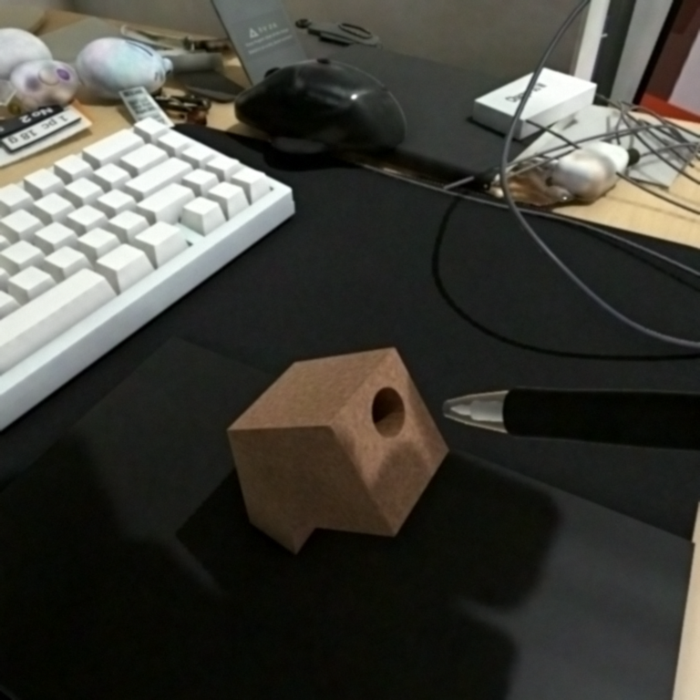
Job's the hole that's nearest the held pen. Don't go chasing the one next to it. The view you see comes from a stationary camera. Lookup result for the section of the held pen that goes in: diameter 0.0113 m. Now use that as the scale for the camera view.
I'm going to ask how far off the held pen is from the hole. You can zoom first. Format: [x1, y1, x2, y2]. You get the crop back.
[320, 230, 600, 510]
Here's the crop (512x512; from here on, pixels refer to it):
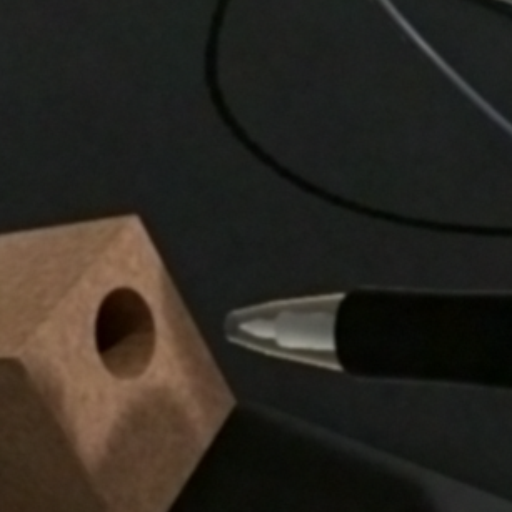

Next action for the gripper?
Tilt the held pen's tail end 6 deg toward the top of the picture and 4 deg to the near side, pivoting on its leading end. Then guide it straight in.

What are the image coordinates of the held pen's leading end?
(231, 326)

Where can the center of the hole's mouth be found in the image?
(126, 333)

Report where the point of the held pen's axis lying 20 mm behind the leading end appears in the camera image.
(376, 333)

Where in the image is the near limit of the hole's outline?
(94, 335)

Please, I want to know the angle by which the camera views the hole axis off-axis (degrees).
50 deg

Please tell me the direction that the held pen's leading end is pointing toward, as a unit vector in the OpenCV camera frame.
[-0.77, 0.01, 0.64]

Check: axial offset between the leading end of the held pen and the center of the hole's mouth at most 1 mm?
no

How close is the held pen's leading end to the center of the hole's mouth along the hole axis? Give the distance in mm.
18 mm

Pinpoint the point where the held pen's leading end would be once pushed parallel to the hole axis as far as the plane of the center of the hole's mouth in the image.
(124, 332)

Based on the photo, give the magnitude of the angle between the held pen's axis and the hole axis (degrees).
7 deg

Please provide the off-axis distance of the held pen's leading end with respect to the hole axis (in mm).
0 mm
